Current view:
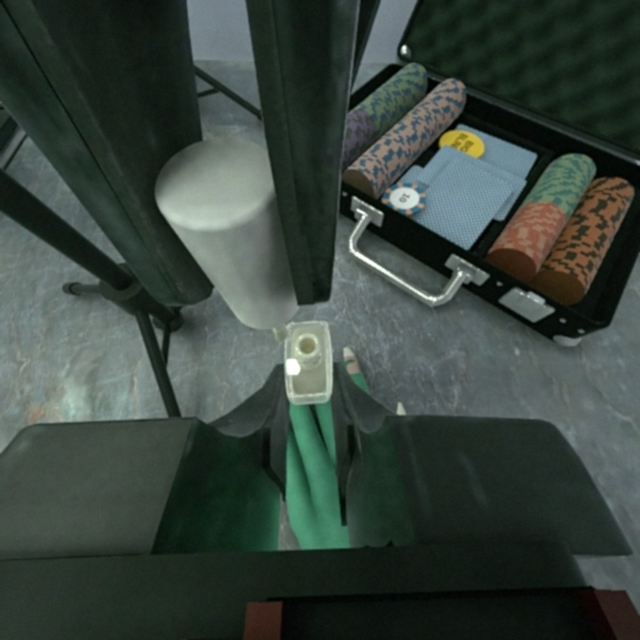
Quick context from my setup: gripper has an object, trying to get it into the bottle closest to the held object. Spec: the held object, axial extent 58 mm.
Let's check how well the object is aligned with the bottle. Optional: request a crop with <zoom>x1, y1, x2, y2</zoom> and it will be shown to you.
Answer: <zoom>230, 280, 350, 400</zoom>
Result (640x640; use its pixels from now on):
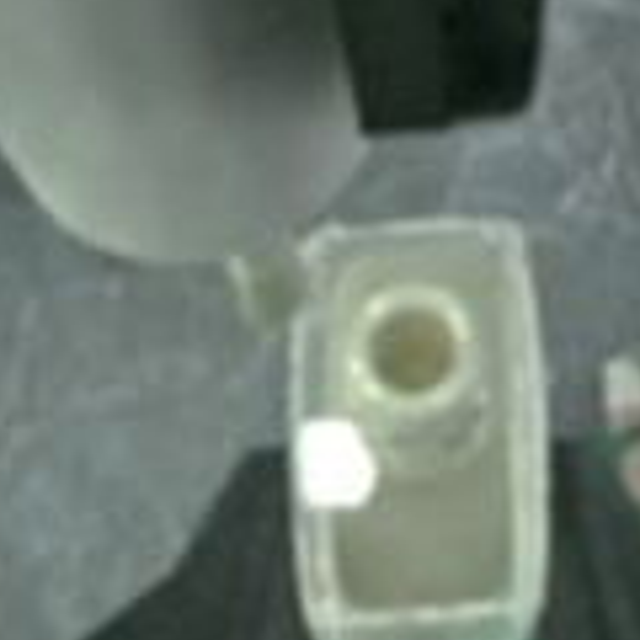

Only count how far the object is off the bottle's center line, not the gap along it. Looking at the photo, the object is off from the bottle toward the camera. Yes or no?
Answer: Yes

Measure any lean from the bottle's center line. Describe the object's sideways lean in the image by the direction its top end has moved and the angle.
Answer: Left, 1.5°

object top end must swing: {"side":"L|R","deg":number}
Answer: {"side":"R","deg":1.5}

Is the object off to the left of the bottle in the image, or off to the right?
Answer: It's off to the left.

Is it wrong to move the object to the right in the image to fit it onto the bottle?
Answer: No

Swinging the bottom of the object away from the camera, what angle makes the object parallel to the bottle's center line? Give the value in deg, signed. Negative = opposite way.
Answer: 0.4

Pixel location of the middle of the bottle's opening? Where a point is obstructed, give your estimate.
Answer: (414, 350)

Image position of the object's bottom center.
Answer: (286, 309)

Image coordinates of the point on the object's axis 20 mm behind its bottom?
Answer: (226, 163)

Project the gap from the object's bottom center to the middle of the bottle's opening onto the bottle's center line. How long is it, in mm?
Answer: 27 mm

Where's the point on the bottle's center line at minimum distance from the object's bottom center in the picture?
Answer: (399, 211)

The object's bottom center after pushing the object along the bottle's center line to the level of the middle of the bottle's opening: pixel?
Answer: (326, 430)
